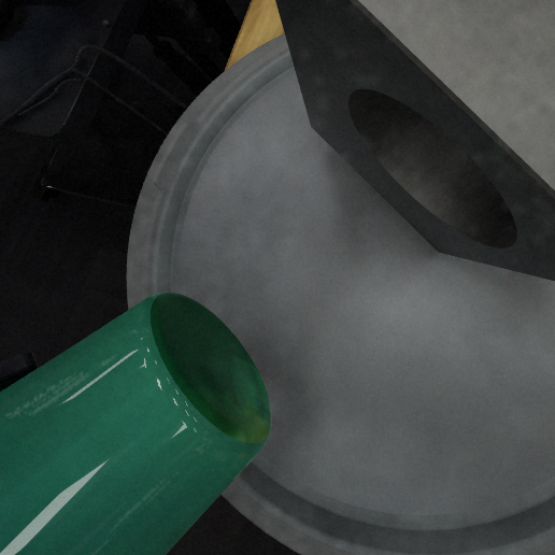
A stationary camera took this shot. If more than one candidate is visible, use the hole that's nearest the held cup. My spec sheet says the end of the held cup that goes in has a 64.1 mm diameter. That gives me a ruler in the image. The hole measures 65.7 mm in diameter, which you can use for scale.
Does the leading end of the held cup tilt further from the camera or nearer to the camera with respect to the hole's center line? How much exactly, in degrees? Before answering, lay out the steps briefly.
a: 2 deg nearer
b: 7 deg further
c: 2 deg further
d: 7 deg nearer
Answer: If it were straight, the held cup would be seen about 118° from end-on
It's seen about 111° from end-on
Its tail end leans 118 - 111 = 7° nearer to the camera, so its leading end points further from the camera
Answer: b

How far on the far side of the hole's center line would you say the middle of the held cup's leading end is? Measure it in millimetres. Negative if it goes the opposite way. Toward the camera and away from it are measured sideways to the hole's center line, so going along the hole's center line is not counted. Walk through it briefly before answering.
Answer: Leading end at [221, 357], hole at [422, 174]
Gap along the axis ≈ 86.8 mm
Pushed straight in, it lands at [408, 167]
Its miss has a component of 5.4 px further from the camera
Scale that way ≈ 0.88 px/mm
Offset = 5.4 / 0.88 = 6.1 mm
Answer: 6.1
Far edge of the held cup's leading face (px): [241, 337]
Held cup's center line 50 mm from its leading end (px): [83, 471]
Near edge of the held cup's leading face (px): [185, 391]
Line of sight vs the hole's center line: 73 deg
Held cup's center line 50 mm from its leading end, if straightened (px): [107, 472]
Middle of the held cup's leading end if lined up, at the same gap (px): [223, 376]
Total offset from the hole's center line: 7.7 mm
